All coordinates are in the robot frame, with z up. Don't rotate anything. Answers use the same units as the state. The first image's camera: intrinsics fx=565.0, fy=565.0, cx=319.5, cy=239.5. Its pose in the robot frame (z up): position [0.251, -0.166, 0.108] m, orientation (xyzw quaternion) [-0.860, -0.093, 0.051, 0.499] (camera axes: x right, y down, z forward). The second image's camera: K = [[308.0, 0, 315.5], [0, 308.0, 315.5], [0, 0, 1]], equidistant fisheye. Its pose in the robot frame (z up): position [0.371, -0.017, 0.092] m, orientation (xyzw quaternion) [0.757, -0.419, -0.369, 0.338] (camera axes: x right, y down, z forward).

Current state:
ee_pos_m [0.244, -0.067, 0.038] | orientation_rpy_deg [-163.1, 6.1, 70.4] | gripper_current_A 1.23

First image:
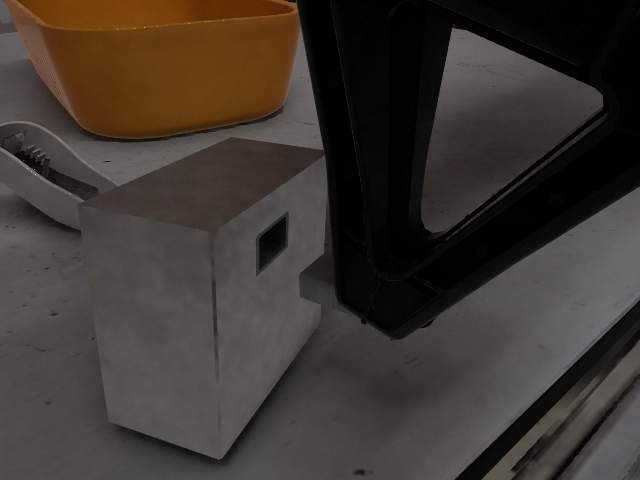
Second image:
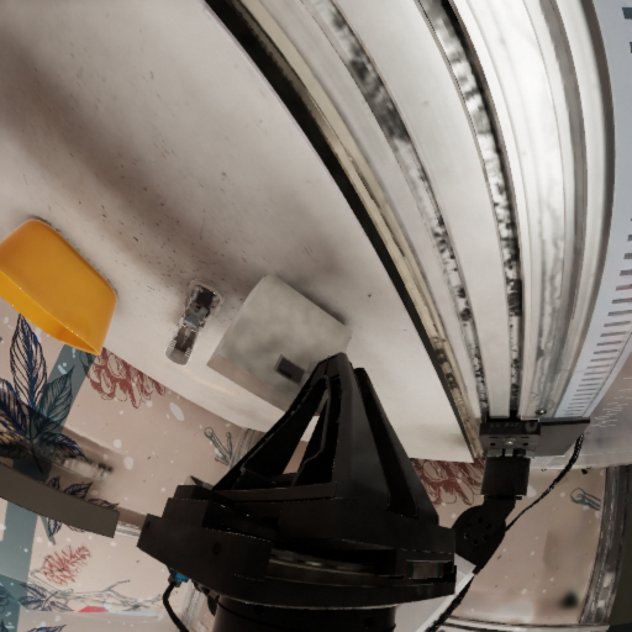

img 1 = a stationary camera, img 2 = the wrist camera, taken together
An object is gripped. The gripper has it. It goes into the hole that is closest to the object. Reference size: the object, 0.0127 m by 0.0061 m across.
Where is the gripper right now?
[0.244, -0.067, 0.038]
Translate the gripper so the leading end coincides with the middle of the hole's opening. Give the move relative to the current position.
[-0.013, 0.011, 0.000]
